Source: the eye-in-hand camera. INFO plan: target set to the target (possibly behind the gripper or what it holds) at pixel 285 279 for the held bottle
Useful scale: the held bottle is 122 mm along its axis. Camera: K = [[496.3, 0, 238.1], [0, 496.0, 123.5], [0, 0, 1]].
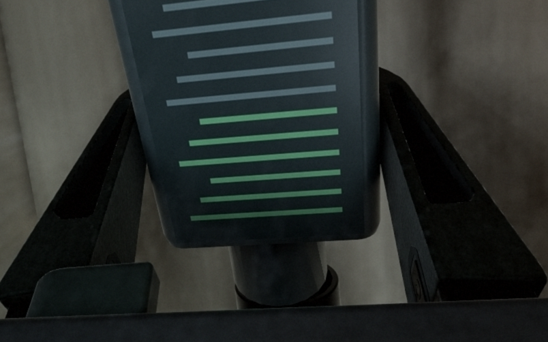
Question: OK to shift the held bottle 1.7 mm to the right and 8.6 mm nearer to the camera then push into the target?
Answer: No. That move goes the wrong way. Swing the held bottle's back end 15 degrees further from the camera, pivoting on its leading end. Move the held bottle 1.7 mm to the right and 8.6 mm further from the camera. Then guide it straight in.
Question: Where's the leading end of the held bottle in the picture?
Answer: (279, 270)
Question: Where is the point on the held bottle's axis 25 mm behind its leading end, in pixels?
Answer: (272, 207)
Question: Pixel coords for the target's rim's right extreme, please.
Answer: (332, 275)
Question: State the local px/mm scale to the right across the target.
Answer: 2.9
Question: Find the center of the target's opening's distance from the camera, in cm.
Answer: 18.1 cm
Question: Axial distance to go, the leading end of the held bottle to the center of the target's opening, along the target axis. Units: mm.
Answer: 7.7 mm
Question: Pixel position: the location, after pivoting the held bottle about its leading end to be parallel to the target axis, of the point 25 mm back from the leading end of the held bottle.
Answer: (271, 198)
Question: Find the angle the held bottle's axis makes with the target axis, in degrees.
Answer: 15
